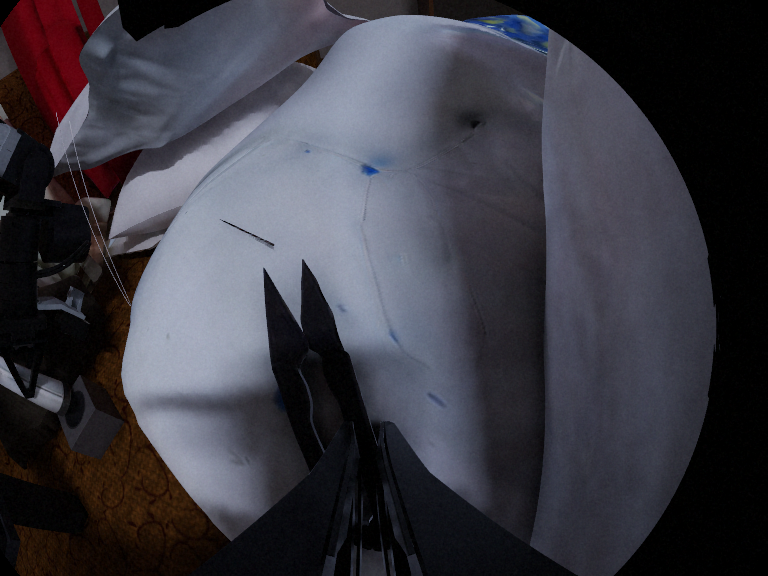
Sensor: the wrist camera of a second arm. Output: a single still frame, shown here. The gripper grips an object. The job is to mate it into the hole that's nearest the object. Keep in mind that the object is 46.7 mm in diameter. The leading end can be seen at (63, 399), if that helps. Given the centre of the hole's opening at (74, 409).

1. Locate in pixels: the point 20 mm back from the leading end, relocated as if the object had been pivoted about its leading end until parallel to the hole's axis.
(52, 393)
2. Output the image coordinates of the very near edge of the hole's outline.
(83, 413)
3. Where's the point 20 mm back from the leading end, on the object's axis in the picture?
(52, 394)
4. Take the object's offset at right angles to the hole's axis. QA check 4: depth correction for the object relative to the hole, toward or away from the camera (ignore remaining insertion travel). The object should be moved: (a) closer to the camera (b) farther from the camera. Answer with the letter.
a
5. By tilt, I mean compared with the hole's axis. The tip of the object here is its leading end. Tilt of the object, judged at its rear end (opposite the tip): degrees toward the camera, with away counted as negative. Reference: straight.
-4°
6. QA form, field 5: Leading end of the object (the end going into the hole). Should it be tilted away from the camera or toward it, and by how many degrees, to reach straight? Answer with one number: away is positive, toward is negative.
4°
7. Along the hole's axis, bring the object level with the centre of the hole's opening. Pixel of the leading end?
(66, 400)
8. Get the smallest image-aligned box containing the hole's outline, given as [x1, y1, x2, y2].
[65, 392, 84, 427]
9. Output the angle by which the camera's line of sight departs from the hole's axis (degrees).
59
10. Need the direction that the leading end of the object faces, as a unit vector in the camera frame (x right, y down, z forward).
[0.17, 0.51, 0.85]
